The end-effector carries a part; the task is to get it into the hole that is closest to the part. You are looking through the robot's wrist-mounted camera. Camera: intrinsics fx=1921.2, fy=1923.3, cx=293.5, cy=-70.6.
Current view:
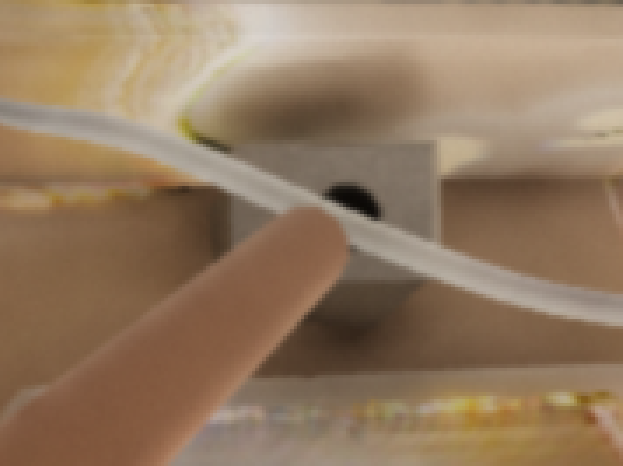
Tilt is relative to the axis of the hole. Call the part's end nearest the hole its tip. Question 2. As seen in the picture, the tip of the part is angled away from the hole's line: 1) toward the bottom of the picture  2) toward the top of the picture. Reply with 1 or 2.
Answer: 2
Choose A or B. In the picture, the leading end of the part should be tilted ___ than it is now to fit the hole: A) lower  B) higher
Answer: A
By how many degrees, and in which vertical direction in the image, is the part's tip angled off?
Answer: 4° up
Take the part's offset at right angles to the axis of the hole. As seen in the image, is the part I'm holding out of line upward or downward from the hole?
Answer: upward
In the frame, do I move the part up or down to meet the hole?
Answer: down
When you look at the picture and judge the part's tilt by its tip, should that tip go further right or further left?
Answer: The tip should go further left.
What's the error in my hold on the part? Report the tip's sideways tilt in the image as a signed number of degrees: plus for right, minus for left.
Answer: 3°
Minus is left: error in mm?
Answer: 4.5 mm
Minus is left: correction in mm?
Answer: -4.5 mm
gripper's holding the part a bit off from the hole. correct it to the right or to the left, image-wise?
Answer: to the left
